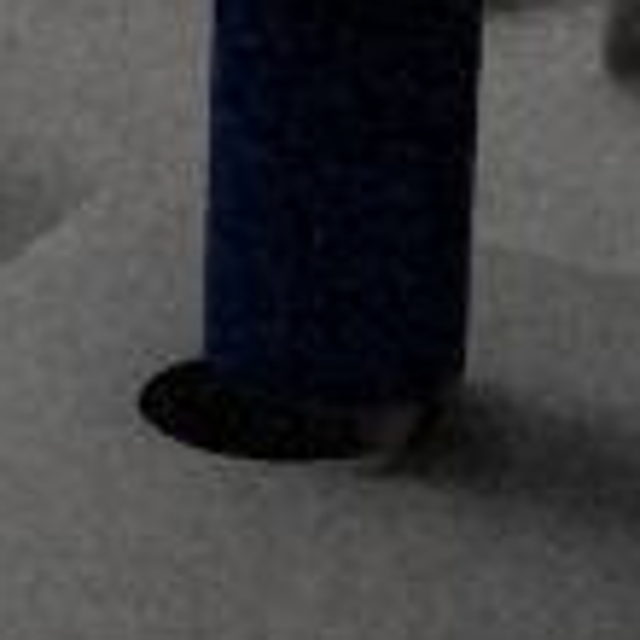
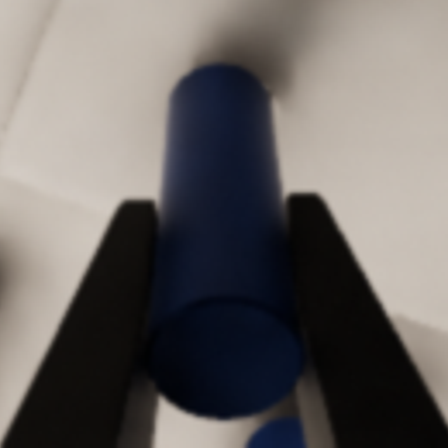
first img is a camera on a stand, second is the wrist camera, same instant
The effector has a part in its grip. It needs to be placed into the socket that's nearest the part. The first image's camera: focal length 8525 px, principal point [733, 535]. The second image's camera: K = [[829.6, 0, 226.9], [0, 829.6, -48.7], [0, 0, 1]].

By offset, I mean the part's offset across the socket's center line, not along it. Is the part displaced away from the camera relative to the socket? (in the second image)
No
